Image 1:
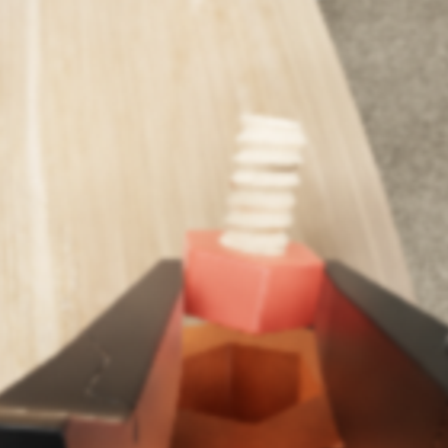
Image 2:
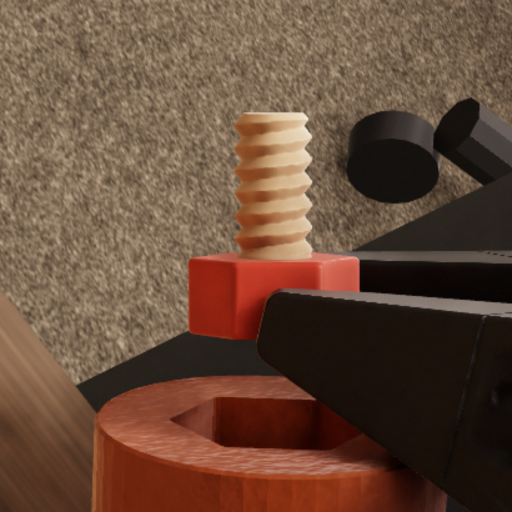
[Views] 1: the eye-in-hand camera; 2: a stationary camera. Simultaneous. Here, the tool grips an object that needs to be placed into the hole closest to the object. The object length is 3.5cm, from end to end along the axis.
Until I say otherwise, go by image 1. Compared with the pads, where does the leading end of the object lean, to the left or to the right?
Left
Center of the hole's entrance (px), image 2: (271, 423)
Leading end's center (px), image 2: (274, 333)
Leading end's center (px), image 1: (241, 308)
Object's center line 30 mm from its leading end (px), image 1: (269, 147)
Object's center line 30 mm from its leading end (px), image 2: (272, 145)

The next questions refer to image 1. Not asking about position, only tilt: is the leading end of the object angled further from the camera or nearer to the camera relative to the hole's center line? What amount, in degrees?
Nearer, 4°

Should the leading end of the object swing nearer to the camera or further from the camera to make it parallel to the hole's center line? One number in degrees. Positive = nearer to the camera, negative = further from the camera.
-4

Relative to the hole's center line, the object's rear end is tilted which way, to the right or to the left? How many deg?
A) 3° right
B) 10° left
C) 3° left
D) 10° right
D

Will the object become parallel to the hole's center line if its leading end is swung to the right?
Yes
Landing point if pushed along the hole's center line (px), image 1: (241, 377)
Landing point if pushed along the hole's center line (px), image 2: (270, 422)
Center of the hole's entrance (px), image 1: (240, 378)
